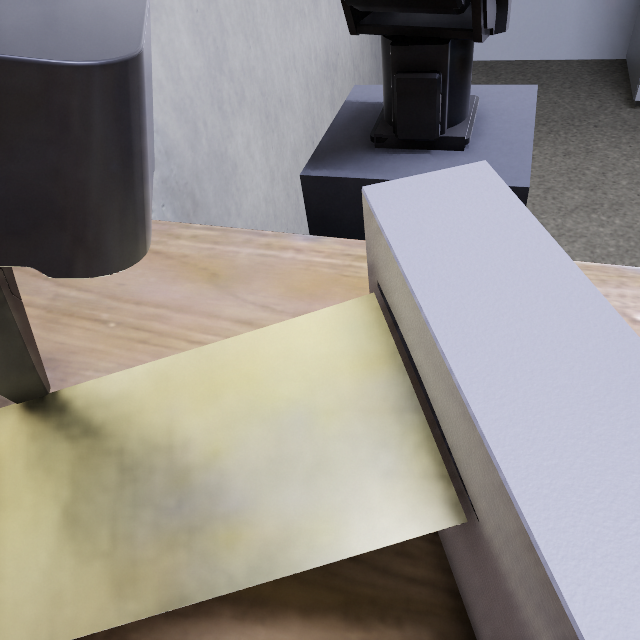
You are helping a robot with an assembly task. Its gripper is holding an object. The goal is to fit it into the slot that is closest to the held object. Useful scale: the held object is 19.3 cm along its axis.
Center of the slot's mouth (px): (418, 375)
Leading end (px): (412, 384)
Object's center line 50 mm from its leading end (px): (242, 436)
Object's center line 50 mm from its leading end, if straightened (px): (237, 426)
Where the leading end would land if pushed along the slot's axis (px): (418, 383)

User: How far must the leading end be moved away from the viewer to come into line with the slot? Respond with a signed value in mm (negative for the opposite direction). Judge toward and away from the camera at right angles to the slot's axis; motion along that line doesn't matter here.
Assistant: -2

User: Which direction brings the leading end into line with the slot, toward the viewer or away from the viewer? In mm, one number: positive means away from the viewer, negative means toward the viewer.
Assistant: -2

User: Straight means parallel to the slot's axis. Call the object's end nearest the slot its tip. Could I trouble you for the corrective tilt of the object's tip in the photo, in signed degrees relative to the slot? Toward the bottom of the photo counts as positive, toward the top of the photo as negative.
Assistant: +4°

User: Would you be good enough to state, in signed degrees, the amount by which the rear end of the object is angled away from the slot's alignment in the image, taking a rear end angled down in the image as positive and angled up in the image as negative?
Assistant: +4°

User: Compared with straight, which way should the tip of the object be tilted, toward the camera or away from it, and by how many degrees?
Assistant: Away from the camera, 5°

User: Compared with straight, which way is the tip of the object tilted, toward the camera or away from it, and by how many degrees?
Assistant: Toward the camera, 5°
